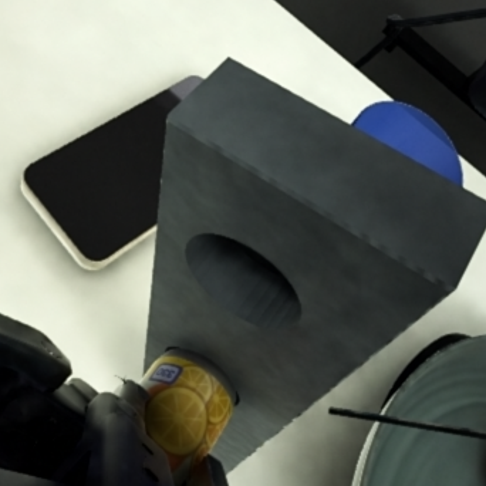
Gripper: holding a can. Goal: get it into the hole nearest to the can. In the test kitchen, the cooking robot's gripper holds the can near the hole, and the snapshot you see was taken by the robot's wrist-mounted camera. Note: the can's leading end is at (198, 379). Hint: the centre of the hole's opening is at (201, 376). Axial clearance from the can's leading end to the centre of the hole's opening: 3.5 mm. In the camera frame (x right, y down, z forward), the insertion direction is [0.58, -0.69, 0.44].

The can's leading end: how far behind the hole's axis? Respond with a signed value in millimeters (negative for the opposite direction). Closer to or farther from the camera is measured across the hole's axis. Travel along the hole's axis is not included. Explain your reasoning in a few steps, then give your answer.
Leading end at (198, 379), hole at (201, 376)
Gap along the axis ≈ 3.5 mm
Pushed straight in, it lands at (204, 370)
Its miss has a component of 6.5 px toward the viewer
Scale that way ≈ 1.0 px/mm
Offset = 6.5 / 1.0 = 6.5 mm
Answer: -6.5
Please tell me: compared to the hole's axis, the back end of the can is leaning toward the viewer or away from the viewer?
toward
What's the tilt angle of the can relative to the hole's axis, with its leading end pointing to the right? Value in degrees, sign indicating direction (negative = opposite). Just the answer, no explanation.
-2
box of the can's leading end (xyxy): [161, 347, 237, 410]
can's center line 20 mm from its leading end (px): (164, 430)
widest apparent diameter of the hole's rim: 91 px
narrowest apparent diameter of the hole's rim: 28 px
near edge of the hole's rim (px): (210, 364)
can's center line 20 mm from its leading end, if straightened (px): (159, 433)
